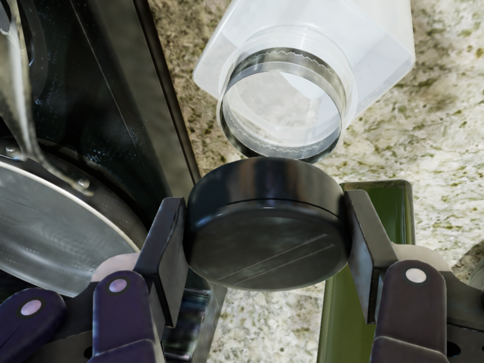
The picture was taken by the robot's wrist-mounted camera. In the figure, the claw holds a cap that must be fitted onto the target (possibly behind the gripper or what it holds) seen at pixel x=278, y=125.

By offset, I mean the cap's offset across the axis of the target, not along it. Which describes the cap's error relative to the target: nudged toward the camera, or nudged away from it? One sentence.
It's nudged away from the camera.
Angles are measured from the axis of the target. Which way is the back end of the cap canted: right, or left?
It's canted right.
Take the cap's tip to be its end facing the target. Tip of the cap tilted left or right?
Left
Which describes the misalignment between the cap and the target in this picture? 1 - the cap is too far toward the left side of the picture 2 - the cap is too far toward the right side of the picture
2
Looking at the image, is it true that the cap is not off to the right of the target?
No
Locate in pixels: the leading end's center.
[265, 208]
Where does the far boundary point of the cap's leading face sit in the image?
[254, 247]
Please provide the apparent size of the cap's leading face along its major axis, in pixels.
157 px
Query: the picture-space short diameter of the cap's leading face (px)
93 px
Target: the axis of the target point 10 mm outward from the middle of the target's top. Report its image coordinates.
[273, 143]
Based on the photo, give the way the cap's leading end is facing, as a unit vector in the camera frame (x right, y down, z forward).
[0.02, -0.77, 0.64]
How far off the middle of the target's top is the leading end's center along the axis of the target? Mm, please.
29.1 mm
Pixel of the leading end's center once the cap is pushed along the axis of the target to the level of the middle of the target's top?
[279, 152]
